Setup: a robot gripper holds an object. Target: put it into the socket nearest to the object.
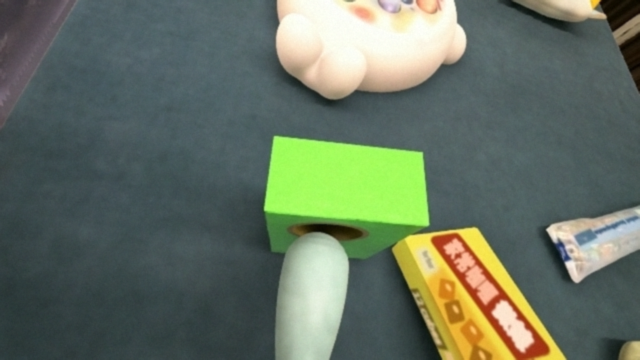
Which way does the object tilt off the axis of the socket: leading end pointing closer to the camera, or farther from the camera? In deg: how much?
8 degrees farther
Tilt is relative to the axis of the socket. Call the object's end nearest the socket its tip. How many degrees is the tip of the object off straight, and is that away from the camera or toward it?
8°, away from the camera
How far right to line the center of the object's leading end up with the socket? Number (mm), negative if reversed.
3.5
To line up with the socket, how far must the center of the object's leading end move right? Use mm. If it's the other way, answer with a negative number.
3.5
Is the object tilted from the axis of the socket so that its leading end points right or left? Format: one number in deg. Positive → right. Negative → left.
5
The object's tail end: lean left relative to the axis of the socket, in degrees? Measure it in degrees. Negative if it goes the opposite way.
5
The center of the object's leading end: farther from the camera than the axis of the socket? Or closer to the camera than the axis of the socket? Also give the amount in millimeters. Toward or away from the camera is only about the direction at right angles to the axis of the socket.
Hard to tell from this view: probably between 7.0 mm closer and 3.0 mm farther. A closer look or another angle would help.
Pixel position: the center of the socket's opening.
(327, 232)
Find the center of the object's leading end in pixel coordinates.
(321, 234)
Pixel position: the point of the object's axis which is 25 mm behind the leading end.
(313, 283)
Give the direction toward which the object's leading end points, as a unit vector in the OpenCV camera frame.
[0.15, -0.85, 0.51]
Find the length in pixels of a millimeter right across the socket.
1.9
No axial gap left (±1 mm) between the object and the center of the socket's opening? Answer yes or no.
yes
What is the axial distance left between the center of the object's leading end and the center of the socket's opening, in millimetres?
0.7
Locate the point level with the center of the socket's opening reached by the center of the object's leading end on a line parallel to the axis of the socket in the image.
(321, 232)
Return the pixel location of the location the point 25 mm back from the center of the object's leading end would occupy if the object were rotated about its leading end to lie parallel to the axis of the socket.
(318, 285)
